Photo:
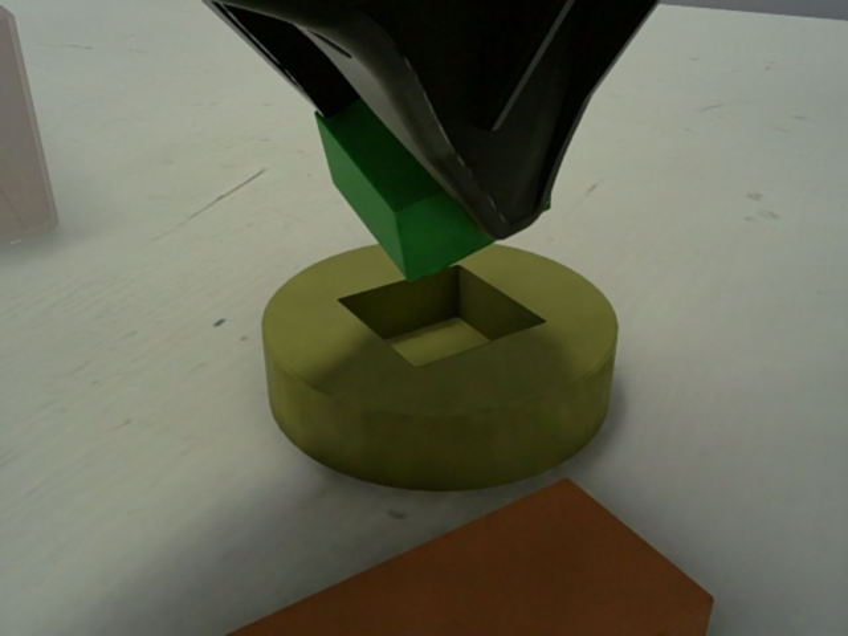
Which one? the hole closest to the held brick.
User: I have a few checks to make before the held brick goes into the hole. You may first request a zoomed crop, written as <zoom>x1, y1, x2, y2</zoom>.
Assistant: <zoom>180, 70, 600, 490</zoom>
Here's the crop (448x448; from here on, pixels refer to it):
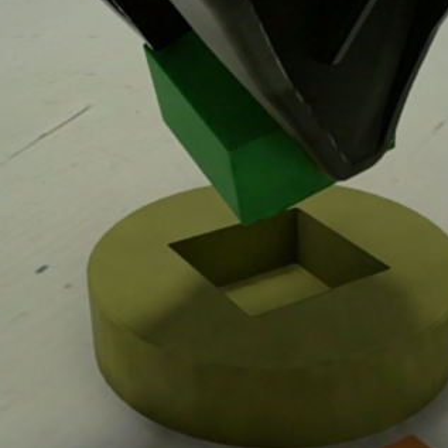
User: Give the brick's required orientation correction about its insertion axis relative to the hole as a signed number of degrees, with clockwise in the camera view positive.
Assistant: -4°
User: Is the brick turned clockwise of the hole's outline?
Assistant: Yes.
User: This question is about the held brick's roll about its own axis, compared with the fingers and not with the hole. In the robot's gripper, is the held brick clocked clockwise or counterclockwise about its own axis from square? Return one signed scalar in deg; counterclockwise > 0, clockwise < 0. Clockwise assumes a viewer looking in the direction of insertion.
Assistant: -13
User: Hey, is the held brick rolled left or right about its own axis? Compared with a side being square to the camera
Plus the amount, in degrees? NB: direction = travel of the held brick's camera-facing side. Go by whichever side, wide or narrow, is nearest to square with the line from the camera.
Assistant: 25° right
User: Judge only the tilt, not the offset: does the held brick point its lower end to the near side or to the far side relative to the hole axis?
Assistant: far side
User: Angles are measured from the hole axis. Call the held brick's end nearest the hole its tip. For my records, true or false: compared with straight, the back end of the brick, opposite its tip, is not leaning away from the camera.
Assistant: True
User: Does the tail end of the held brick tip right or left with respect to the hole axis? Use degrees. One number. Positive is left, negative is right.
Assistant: 6
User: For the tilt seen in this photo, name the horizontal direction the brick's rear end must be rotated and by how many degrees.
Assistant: Right, 6°
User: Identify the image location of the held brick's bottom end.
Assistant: (278, 151)
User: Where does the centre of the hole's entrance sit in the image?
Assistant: (276, 256)
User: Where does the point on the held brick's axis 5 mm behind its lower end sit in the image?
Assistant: (275, 133)
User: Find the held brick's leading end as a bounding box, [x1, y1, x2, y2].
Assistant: [185, 83, 376, 228]
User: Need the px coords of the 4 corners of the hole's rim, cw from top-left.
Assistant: (166, 244), (297, 206), (391, 268), (251, 316)
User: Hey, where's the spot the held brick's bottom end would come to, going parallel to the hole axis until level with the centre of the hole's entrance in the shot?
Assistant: (277, 256)
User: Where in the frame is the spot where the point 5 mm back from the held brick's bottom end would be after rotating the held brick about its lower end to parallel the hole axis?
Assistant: (278, 126)
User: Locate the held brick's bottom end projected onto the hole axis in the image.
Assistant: (277, 151)
